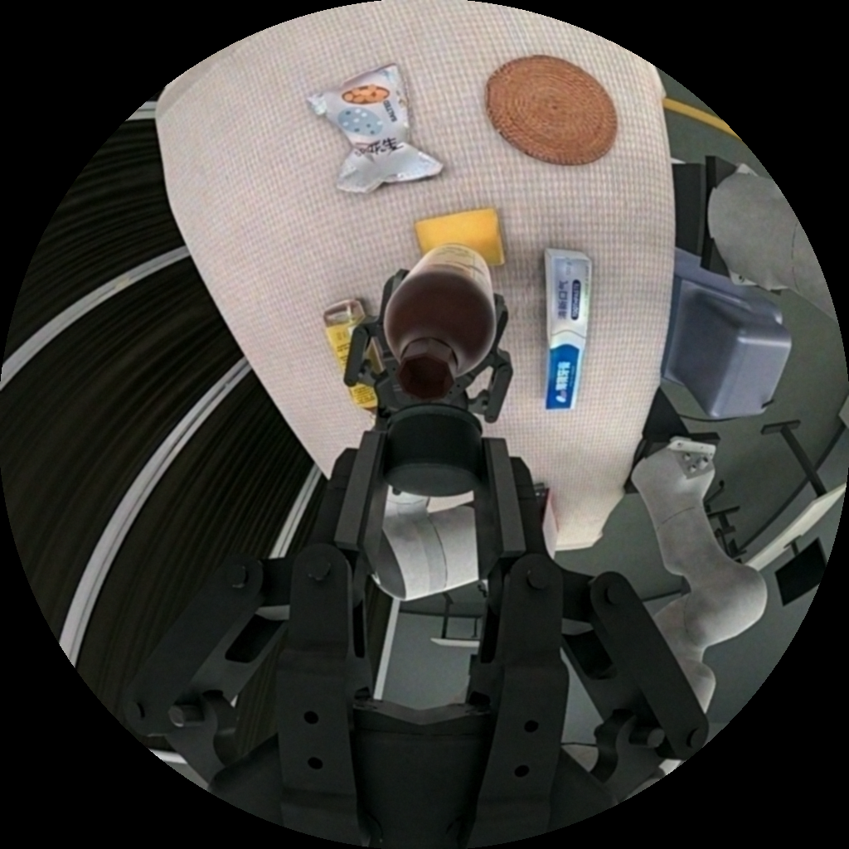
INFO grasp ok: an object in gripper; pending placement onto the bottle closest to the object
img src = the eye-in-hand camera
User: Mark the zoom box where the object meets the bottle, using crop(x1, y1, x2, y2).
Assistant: crop(320, 310, 560, 550)
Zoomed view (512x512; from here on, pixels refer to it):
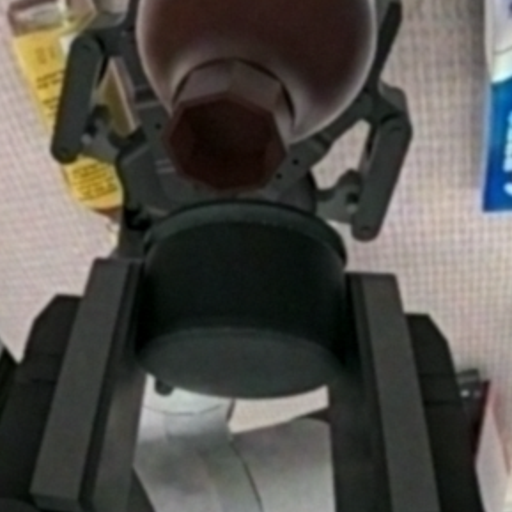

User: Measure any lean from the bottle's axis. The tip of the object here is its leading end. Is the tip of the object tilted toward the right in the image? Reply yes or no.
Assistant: no

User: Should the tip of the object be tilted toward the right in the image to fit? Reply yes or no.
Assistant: yes

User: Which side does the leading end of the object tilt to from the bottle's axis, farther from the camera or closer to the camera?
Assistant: closer

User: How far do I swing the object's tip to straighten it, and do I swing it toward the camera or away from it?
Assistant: 15°, away from the camera

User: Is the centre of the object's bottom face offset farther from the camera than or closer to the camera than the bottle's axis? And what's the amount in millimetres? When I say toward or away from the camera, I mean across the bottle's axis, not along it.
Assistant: closer, 2.6 mm
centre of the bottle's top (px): [223, 146]
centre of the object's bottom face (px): [245, 256]
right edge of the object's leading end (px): [343, 266]
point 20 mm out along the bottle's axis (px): [205, 215]
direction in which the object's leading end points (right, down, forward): [0.07, -0.86, 0.51]
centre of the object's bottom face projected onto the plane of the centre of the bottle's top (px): [264, 142]
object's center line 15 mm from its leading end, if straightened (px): [232, 335]
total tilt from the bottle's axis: 17 deg
